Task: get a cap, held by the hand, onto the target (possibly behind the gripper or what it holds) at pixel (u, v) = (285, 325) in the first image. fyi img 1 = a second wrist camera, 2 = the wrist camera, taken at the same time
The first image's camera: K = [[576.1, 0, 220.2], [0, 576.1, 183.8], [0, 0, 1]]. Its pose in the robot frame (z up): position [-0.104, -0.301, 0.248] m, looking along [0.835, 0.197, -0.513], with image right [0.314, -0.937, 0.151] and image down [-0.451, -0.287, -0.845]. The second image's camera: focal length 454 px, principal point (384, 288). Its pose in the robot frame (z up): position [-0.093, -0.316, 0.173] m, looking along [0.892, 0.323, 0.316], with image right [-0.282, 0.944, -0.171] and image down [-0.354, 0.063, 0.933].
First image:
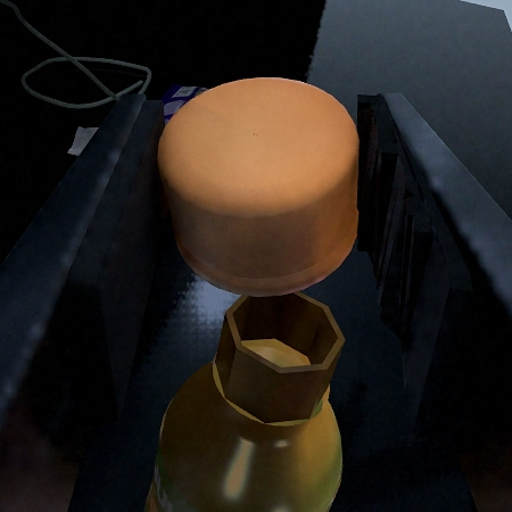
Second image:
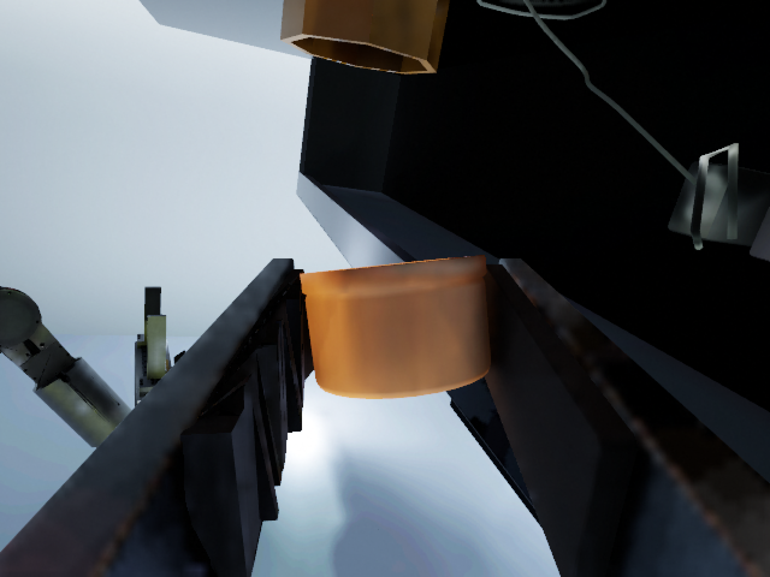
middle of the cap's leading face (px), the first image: (264, 218)
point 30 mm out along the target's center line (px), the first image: (319, 208)
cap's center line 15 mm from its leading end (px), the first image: (257, 154)
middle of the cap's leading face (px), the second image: (392, 264)
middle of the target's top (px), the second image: (360, 57)
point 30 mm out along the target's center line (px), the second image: (335, 235)
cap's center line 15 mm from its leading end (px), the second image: (400, 351)
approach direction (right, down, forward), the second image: [0.17, -0.93, -0.32]
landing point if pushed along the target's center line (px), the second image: (429, 62)
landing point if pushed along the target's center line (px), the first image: (234, 347)
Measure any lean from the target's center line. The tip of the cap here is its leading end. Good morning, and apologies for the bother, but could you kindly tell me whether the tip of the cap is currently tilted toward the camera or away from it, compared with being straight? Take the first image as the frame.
Away
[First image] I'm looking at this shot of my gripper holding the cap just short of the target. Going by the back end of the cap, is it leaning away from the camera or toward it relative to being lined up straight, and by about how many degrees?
Toward the camera, 19°
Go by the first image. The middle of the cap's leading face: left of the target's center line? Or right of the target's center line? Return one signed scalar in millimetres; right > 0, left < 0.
-9
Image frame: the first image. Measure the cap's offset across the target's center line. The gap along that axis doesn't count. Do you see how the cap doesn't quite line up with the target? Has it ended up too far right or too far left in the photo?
It's ended up too far left.
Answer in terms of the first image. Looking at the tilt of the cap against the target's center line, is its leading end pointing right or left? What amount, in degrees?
right, 12°
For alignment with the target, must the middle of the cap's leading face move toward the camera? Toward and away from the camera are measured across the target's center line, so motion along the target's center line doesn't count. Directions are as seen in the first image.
no
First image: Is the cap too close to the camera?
Yes.
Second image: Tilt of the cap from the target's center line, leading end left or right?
left
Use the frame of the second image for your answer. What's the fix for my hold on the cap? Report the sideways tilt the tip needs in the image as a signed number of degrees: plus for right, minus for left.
15°
